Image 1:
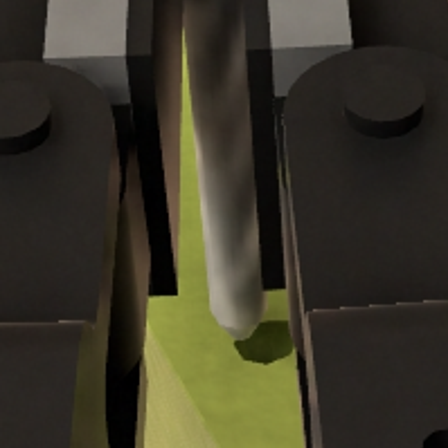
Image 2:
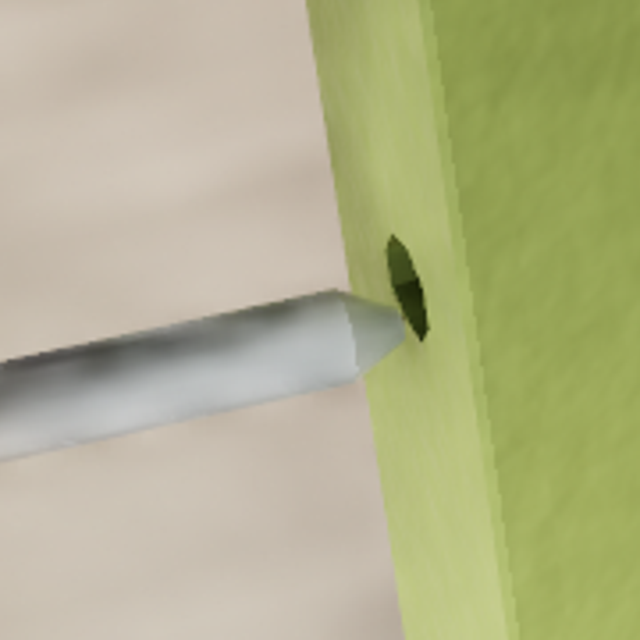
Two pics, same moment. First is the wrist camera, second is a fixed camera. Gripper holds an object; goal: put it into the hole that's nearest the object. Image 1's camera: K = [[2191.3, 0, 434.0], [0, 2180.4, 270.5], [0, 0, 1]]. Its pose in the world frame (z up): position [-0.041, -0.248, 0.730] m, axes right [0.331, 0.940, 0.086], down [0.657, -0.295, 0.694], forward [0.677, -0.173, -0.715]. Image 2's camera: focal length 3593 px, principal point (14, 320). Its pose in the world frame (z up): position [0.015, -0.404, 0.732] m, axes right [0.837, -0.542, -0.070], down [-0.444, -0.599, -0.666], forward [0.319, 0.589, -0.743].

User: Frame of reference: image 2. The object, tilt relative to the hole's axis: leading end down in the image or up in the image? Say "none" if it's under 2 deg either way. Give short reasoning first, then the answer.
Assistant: Leading end at (399, 323)
20 mm back along its center line: (38, 404)
If it were straight, that would be at (47, 428)
The difference has a component of 25.4 px up in the image
At about 18.88 px/mm, that's 25.4 / 18.88 = 1.3 mm
Its back end leans asin(1.3 / 20) = 4° that way, so its leading end points down in the image
So: Down
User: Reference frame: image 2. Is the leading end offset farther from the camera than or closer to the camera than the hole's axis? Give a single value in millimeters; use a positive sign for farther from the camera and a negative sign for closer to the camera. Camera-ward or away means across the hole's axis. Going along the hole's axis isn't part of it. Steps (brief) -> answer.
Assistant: Image 2: leading end at (399, 323), hole at (407, 288)
Image 1: leading end at (241, 332), hole at (266, 340)
Let g be the gap along the axis, d the offset away from image 2's camera, and s the offset downward in image 2
s ≈ 1.7 mm
In image 2 it looks 0.9 mm out along the axis: 0.96 g + 0.26 d = 0.9
In image 1 it looks -2.1 mm across the axis (right is positive): 0.72 d - 0.7 s = -2.1
Solving: g = 1.3 mm, d = -1.3 mm
So: -1.3
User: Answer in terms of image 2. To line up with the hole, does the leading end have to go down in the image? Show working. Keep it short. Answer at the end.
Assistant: Leading end at (399, 323), hole at (407, 288)
Gap along the axis ≈ 1.3 mm
Pushed straight in, it lands at (422, 317)
Its miss has a component of 32.0 px down in the image
Scale that way ≈ 18.54 px/mm
Offset = 32.0 / 18.54 = 1.7 mm
So: No
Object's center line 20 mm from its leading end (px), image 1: (228, 171)
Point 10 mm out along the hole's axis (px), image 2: (233, 339)
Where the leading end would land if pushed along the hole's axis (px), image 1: (243, 342)
